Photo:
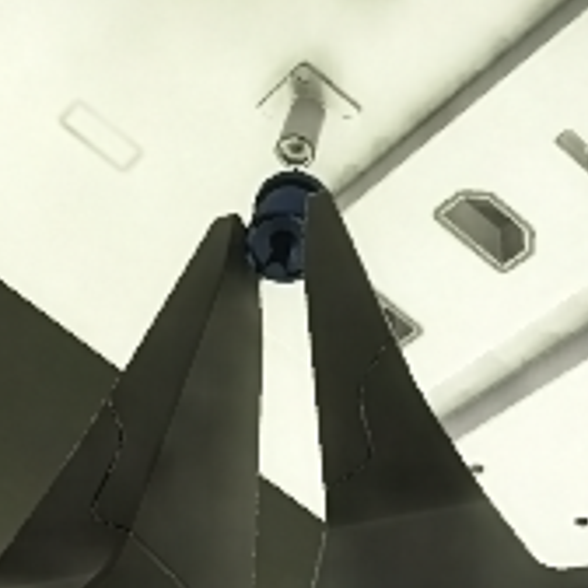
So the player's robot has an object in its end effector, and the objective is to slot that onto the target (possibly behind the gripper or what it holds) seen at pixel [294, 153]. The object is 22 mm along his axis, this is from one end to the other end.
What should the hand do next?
Tilt the object's back end 11.8° away from the camera, pivoting on its leading end. Move the object 3 mm left and 2 mm away from the camera. Then push it straight on.
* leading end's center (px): x=294, y=205
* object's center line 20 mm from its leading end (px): x=277, y=265
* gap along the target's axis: 17 mm
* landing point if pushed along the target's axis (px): x=310, y=151
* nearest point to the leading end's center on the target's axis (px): x=276, y=207
